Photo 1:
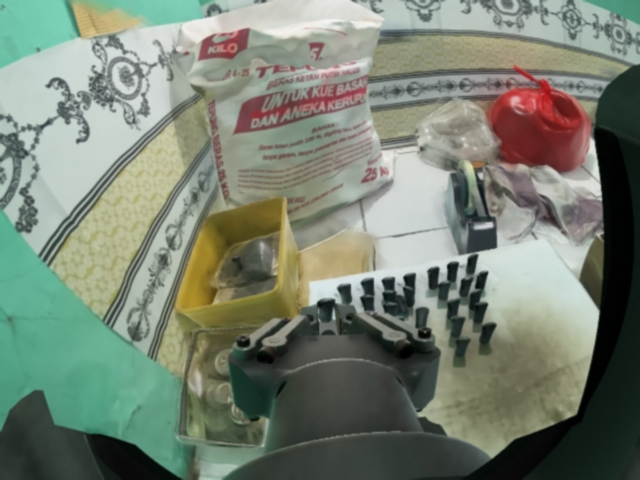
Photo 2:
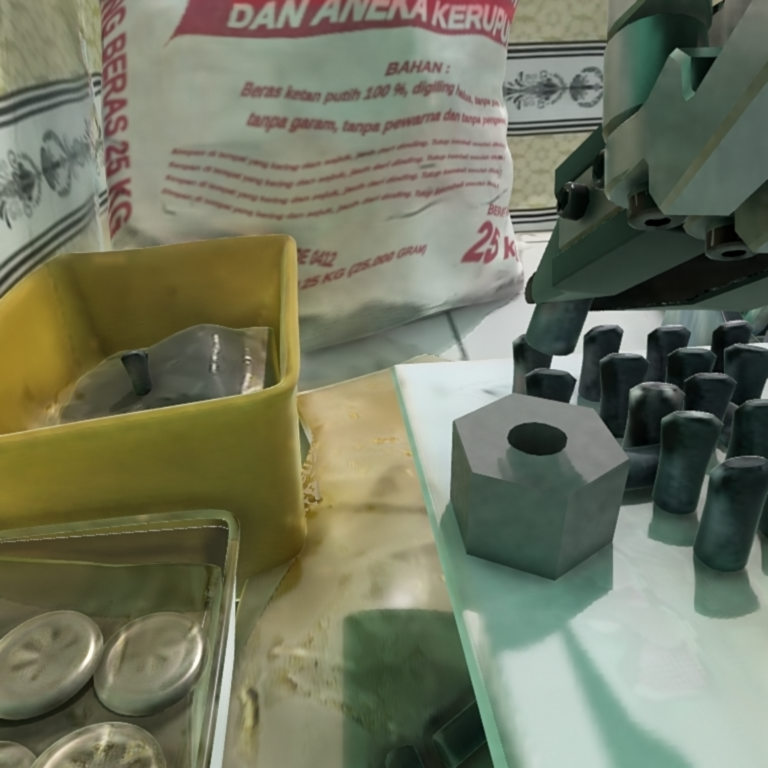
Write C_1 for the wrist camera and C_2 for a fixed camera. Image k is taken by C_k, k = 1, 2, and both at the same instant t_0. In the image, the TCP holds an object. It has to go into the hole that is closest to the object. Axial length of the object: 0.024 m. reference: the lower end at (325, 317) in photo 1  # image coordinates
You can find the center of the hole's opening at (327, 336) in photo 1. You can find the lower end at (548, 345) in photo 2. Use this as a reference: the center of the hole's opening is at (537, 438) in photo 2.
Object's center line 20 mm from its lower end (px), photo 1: (326, 303)
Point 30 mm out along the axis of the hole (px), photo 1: (320, 318)
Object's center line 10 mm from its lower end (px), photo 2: (563, 304)
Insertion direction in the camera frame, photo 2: [0.03, 0.86, 0.51]
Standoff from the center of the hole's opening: 20.6 mm
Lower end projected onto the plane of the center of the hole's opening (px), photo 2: (539, 421)
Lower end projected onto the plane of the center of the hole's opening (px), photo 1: (330, 329)
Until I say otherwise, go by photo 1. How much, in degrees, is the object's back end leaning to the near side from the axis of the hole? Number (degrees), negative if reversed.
3.9
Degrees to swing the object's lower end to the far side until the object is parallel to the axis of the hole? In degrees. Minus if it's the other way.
-3.9
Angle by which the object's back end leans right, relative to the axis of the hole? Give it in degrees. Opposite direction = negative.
11.8
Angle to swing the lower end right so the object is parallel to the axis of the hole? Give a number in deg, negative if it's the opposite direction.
11.8
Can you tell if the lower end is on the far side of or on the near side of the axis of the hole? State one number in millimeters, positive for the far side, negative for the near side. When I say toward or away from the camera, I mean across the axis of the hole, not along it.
5.4
